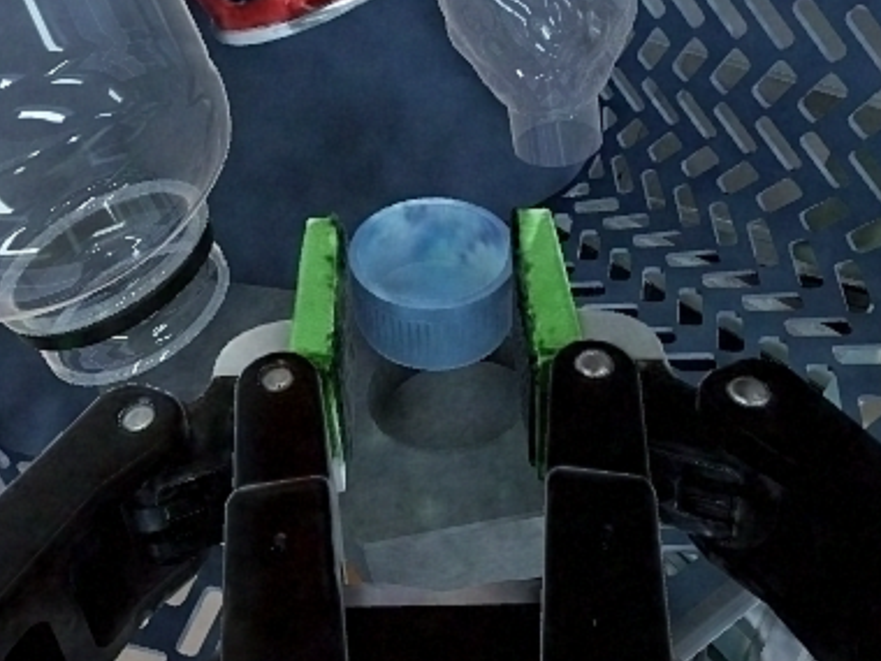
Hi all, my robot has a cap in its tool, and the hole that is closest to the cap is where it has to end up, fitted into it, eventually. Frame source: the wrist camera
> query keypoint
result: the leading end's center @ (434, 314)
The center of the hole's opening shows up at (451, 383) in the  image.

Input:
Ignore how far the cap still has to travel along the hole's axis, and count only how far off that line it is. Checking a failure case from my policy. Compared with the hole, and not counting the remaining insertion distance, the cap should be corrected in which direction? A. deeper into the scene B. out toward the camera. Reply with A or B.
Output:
A

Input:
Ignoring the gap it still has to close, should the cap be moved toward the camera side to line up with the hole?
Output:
No

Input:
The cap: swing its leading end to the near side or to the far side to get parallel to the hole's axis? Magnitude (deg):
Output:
8° to the near side

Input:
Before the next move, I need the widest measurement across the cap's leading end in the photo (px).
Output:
155

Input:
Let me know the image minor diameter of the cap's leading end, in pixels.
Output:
112

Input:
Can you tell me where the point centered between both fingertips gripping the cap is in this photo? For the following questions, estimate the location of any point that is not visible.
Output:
(431, 259)

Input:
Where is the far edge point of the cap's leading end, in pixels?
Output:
(424, 262)

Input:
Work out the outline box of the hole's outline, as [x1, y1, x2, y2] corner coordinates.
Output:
[367, 326, 538, 451]

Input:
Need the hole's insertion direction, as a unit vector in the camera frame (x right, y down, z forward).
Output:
[0.21, 0.88, 0.42]

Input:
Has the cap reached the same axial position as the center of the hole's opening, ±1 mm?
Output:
No

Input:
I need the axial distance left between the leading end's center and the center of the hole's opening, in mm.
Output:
19.8

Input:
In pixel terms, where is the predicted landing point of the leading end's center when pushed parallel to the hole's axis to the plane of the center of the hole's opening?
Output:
(452, 392)
